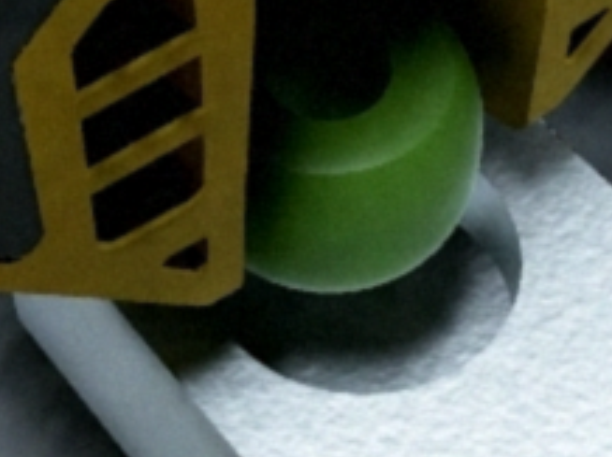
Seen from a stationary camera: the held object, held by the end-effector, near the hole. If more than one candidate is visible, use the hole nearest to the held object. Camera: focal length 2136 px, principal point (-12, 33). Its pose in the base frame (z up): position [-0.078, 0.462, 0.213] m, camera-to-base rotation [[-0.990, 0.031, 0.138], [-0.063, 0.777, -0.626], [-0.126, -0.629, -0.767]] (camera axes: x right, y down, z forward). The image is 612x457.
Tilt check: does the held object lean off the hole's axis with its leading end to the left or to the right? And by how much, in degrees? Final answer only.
0°
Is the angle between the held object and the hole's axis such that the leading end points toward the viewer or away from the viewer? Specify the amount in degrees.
1° away
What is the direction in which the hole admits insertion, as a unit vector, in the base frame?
[0.00, 0.00, -1.00]
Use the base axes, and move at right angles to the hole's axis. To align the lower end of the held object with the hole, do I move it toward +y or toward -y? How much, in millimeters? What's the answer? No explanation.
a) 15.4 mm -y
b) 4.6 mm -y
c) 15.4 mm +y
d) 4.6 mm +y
d
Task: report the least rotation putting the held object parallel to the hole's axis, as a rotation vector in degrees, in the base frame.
[1, 0, 0]
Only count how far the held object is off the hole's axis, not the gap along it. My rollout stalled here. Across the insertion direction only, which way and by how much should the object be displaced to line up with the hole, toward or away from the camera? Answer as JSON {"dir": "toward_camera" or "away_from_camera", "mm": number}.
{"dir": "toward_camera", "mm": 4.4}
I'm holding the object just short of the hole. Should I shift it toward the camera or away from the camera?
I should shift it toward the camera.
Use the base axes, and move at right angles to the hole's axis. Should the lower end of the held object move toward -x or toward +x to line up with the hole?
-x
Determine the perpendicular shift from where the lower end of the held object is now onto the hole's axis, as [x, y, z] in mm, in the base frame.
[-2.9, 4.6, 0.0]
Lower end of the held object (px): (326, 188)
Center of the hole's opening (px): (358, 254)
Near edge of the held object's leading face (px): (326, 300)
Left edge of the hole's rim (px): (198, 251)
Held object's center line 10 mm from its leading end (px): (327, 130)
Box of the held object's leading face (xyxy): [197, 85, 458, 300]
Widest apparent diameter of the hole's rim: 323 px
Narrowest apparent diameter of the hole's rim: 267 px
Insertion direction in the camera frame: [0.13, 0.63, 0.77]
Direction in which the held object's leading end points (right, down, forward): [0.12, 0.61, 0.78]
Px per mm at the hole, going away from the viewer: 8.5
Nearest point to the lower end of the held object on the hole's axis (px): (358, 227)
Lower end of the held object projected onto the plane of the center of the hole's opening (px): (327, 216)
